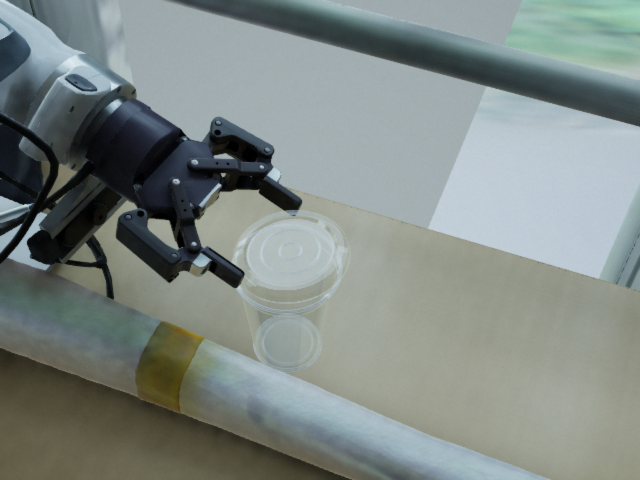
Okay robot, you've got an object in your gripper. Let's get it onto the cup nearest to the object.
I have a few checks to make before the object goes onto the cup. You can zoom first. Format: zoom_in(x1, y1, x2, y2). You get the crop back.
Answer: zoom_in(160, 190, 390, 420)
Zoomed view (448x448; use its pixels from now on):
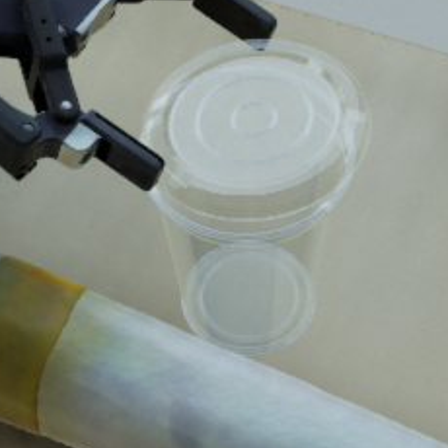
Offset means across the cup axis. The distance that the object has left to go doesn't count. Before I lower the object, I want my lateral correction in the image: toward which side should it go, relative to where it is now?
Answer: The left.
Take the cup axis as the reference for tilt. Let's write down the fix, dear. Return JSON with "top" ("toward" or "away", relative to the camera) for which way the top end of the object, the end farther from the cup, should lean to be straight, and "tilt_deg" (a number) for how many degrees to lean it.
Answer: {"top": "toward", "tilt_deg": 4}
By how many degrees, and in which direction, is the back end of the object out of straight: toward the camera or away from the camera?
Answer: 4°, away from the camera
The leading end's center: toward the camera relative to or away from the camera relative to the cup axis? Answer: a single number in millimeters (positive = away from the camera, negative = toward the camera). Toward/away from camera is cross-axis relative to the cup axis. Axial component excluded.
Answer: -1.7
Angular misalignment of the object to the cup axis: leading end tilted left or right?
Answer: right
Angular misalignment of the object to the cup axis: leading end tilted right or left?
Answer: right
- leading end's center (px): (256, 131)
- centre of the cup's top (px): (246, 148)
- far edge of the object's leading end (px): (255, 49)
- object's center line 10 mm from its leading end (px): (253, 115)
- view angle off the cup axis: 38°
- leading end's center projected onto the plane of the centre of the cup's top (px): (256, 151)
